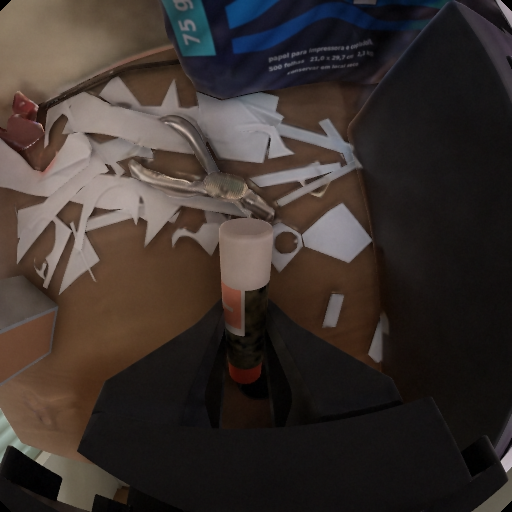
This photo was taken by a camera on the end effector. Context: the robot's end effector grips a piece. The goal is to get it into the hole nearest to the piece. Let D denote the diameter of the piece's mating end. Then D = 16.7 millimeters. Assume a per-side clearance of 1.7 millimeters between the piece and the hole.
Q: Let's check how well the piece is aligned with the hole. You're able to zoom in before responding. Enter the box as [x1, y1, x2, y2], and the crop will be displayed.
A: [160, 290, 320, 450]
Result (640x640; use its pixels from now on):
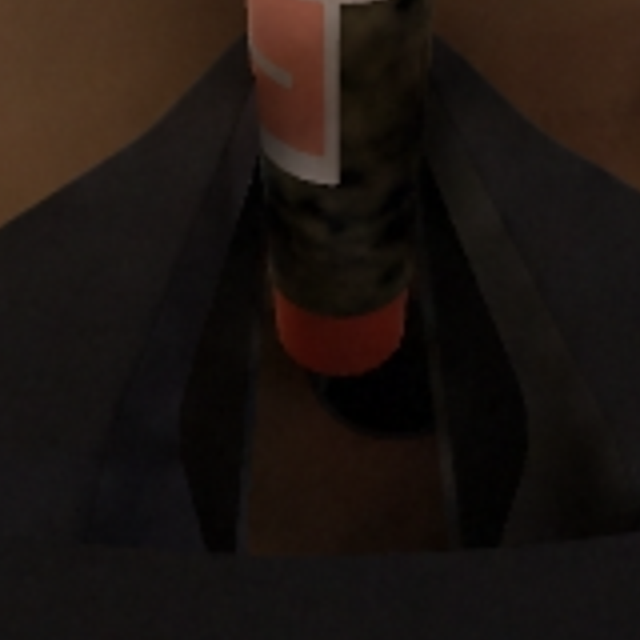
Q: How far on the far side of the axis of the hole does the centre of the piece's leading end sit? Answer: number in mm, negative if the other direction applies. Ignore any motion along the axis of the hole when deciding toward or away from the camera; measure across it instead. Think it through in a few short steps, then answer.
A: Leading end at (340, 327), hole at (393, 365)
Gap along the axis ≈ 0.9 mm
Pushed straight in, it lands at (340, 330)
Its miss has a component of 32.9 px to the far side
Scale that way ≈ 6.33 px/mm
Offset = 32.9 / 6.33 = 5.2 mm
So: 5.2
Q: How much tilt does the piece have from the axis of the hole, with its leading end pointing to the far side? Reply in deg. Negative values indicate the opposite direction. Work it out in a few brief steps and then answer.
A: If it were straight, the piece would be seen about 30° from end-on
It's seen about 34° from end-on
Its rear end leans 34 - 30 = 4° to the far side, so its leading end points to the near side
So: -4
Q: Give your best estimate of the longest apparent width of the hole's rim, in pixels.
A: 155 px
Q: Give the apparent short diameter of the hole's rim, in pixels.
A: 130 px
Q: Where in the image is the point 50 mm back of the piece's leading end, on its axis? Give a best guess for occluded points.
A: (341, 44)
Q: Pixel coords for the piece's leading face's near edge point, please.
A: (337, 379)
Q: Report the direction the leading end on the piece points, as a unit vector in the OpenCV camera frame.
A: [-0.03, 0.88, 0.48]
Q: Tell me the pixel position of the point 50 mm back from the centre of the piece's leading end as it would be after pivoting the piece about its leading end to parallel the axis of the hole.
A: (340, 66)
